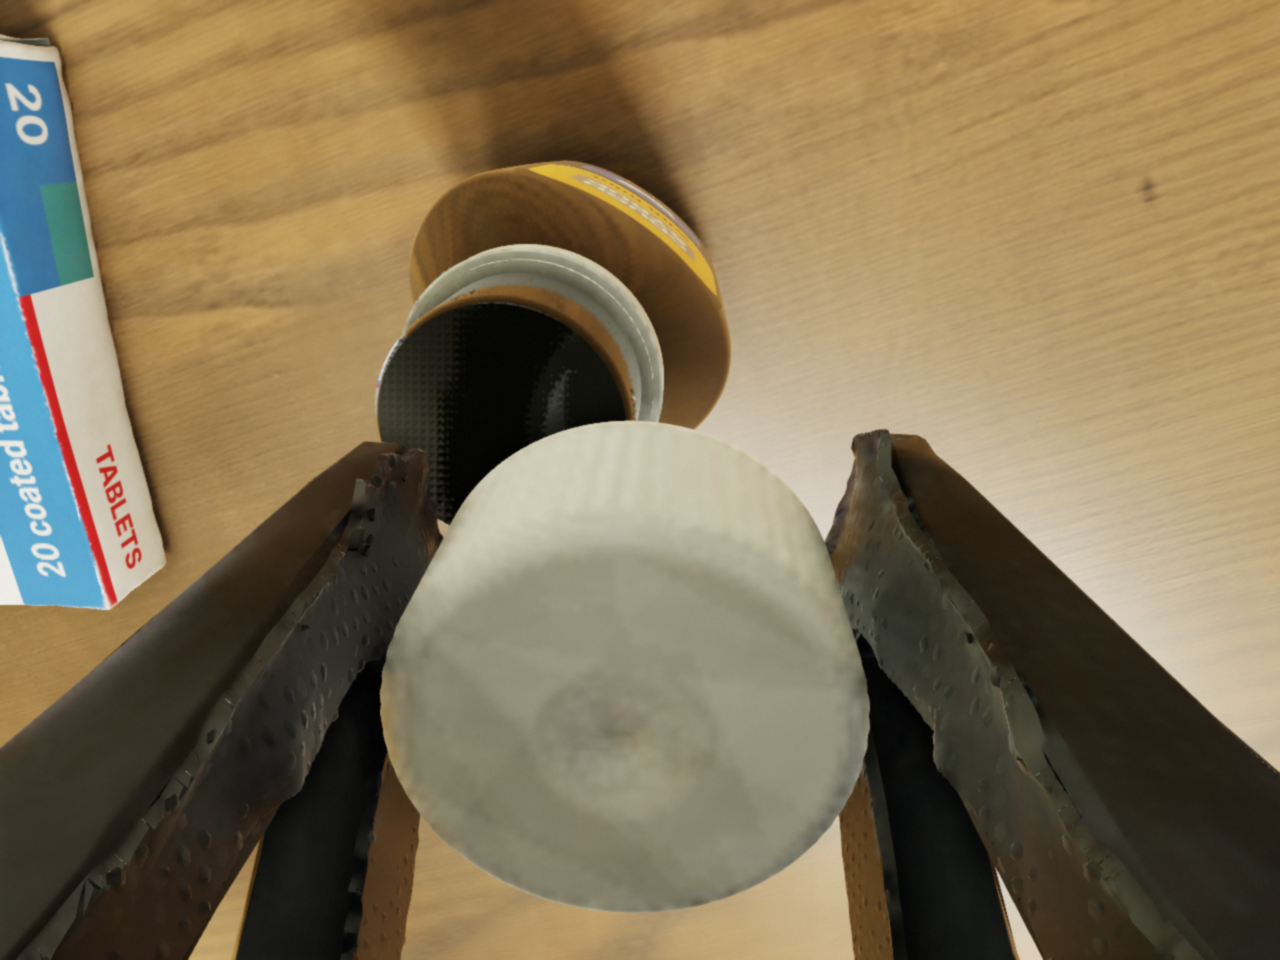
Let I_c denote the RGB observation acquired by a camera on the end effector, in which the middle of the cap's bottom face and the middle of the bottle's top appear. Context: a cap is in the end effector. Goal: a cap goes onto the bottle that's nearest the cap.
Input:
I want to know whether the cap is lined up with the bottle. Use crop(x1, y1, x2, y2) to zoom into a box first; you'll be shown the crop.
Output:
crop(190, 140, 970, 920)
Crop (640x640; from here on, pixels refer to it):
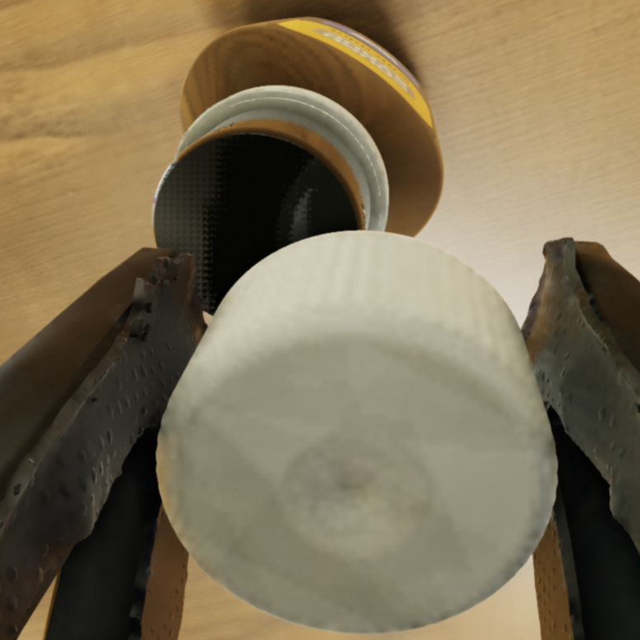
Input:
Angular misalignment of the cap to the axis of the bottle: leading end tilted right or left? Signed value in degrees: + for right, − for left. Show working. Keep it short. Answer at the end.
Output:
Leading end at (364, 383)
10 mm back along its center line: (358, 449)
If it were straight, that would be at (356, 449)
The difference has a component of 1.6 px right
At about 12.41 px/mm, that's 1.6 / 12.41 = 0.1 mm
Its rear end leans asin(0.1 / 10) = 1° that way, so its leading end points left
Answer: -1
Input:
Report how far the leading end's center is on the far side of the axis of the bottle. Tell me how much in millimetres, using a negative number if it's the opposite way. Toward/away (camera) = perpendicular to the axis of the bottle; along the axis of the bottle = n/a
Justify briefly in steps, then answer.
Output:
Leading end at (364, 383), bottle at (255, 237)
Gap along the axis ≈ 19.1 mm
Pushed straight on, it lands at (374, 299)
Its miss has a component of 19.4 px farther from the camera
Scale that way ≈ 7.82 px/mm
Offset = 19.4 / 7.82 = 2.5 mm
Answer: 2.5
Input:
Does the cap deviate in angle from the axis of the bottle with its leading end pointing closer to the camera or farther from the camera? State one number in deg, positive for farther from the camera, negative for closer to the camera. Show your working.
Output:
If it were straight, the cap would be seen about 32° from end-on
It's seen about 32° from end-on
Its rear end leans 32 - 32 = 0°
Answer: 0
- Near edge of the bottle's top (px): (286, 134)
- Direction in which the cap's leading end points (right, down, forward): [0.04, -0.39, 0.92]
